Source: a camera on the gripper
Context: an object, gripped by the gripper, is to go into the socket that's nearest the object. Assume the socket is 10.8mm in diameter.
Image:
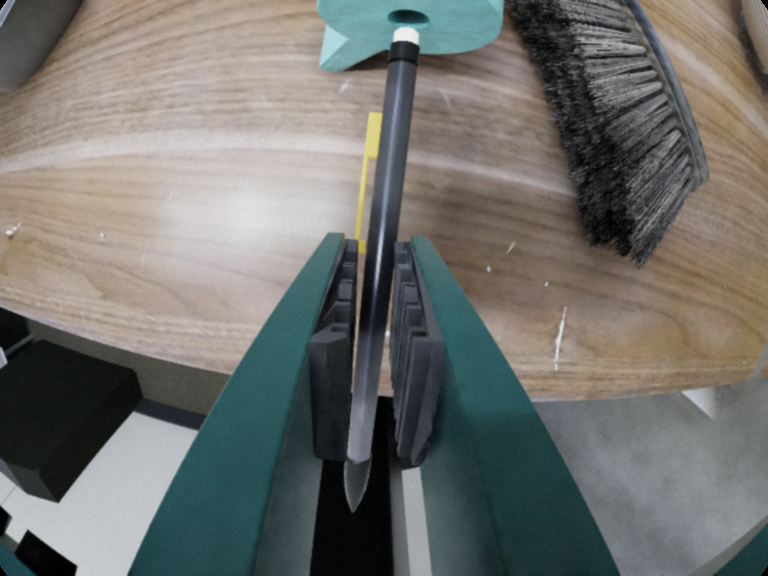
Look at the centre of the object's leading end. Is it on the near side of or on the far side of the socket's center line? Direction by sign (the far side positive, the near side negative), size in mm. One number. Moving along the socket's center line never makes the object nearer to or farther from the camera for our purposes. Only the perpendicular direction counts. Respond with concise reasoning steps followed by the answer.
Leading end at (407, 31), socket at (408, 19)
Gap along the axis ≈ 3.0 mm
Pushed straight in, it lands at (408, 22)
Its miss has a component of 2.4 px to the far side
Scale that way ≈ 1.75 px/mm
Offset = 2.4 / 1.75 = 1.4 mm
=> 1.4
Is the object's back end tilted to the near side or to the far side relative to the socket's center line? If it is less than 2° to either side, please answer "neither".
near side
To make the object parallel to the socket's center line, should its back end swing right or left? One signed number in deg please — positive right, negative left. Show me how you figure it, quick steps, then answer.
Leading end at (407, 31)
50 mm back along its center line: (384, 221)
If it were straight, that would be at (383, 220)
The difference has a component of 1.3 px right
At about 4.14 px/mm, that's 1.3 / 4.14 = 0.3 mm
Its back end leans asin(0.3 / 50) = 0° that way
=> 0
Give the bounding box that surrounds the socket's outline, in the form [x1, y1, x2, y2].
[387, 9, 430, 29]
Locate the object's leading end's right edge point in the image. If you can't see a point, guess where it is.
(419, 33)
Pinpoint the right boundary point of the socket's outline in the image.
(430, 22)
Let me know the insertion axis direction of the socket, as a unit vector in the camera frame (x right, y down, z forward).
[0.12, -0.95, -0.30]
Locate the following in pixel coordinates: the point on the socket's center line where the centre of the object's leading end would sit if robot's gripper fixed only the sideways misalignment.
(407, 29)
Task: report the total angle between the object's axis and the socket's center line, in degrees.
3°
